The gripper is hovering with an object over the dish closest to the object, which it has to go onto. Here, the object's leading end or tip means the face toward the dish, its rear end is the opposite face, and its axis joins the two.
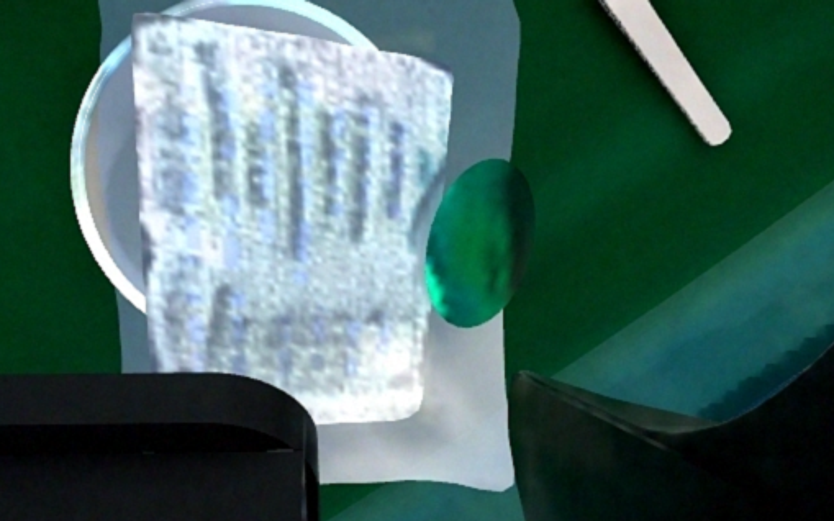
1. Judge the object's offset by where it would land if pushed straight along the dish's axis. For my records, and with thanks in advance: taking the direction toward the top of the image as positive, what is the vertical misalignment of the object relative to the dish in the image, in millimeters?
+1 mm
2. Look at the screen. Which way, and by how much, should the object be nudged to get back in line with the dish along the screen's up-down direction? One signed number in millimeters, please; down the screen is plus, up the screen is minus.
+1 mm
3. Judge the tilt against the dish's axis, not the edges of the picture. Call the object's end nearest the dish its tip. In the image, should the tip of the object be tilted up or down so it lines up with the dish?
up
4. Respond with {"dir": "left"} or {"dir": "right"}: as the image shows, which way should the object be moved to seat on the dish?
{"dir": "left"}
